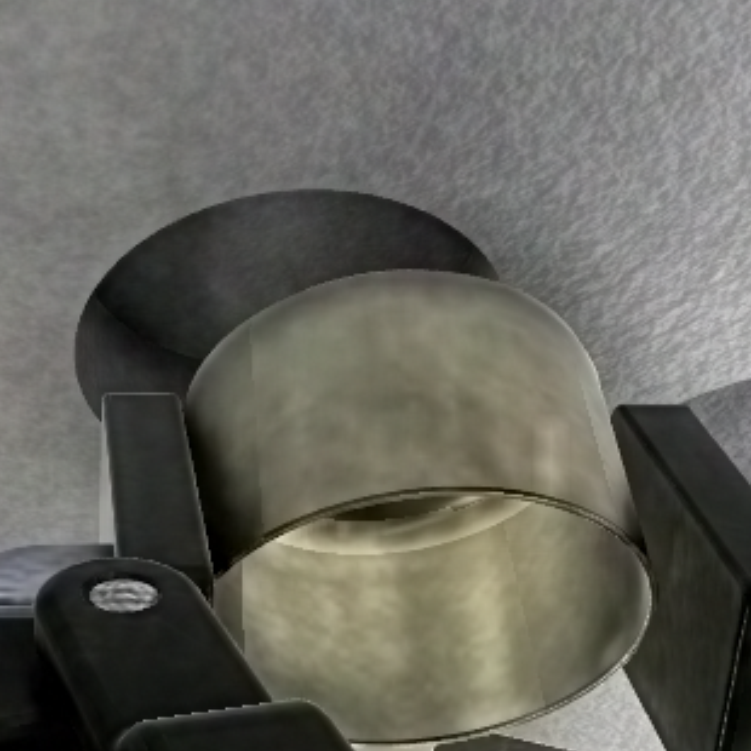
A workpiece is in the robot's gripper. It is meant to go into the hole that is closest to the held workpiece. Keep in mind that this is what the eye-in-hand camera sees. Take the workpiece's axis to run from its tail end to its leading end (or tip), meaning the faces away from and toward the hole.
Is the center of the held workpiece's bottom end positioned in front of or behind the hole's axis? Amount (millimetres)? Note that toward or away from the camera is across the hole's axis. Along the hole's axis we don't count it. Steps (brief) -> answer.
Leading end at (382, 391), hole at (291, 352)
Gap along the axis ≈ 3.3 mm
Pushed straight in, it lands at (378, 366)
Its miss has a component of 26.0 px away from the viewer
Scale that way ≈ 6.87 px/mm
Offset = 26.0 / 6.87 = 3.8 mm
Answer: 3.8 mm behind
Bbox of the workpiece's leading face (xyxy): [193, 258, 572, 504]
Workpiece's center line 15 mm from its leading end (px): (400, 517)
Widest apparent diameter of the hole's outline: 438 px
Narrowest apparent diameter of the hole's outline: 293 px
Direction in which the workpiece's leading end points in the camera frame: [-0.04, -0.80, 0.59]
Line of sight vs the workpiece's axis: 50°
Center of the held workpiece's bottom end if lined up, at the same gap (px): (294, 377)
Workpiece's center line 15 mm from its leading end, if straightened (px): (400, 515)
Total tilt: 1°
